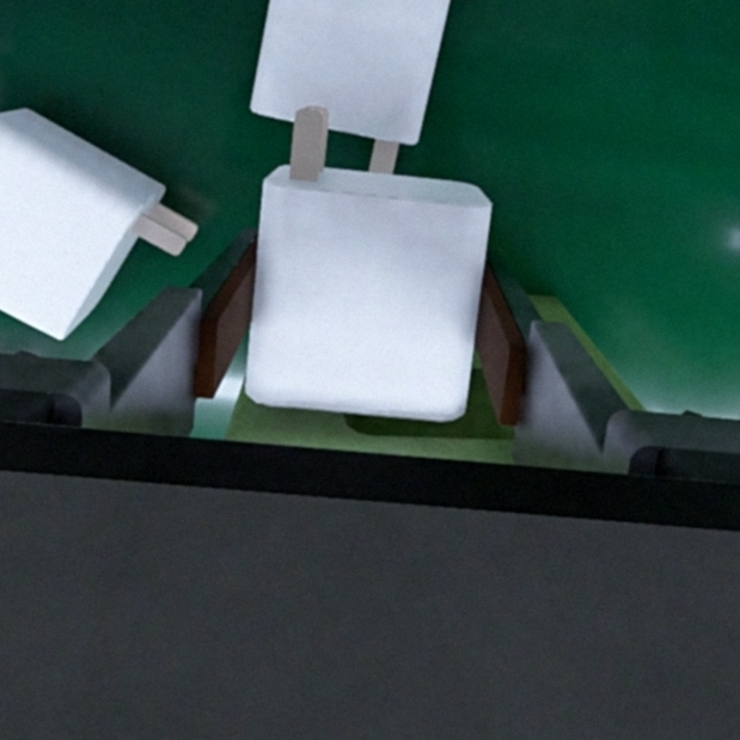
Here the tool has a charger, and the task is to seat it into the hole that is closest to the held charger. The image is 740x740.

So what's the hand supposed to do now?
Swing the charger's rear end 3° toward the viewer, pivoting on its leading end. Roll it 3° anticlockwise, as seen from its rear end. Shift the charger 22.7 mm to the right and 2.3 mm away from the viewer. Then push it straight in.

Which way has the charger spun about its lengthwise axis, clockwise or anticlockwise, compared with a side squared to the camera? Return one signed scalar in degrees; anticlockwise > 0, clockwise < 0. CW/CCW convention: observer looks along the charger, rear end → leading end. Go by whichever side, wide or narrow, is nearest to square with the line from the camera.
1
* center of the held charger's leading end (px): (357, 382)
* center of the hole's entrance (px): (449, 399)
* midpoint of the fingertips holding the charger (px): (369, 271)
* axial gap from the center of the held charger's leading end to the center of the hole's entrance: 3.0 mm
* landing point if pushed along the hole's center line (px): (356, 393)
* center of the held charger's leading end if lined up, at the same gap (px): (450, 387)
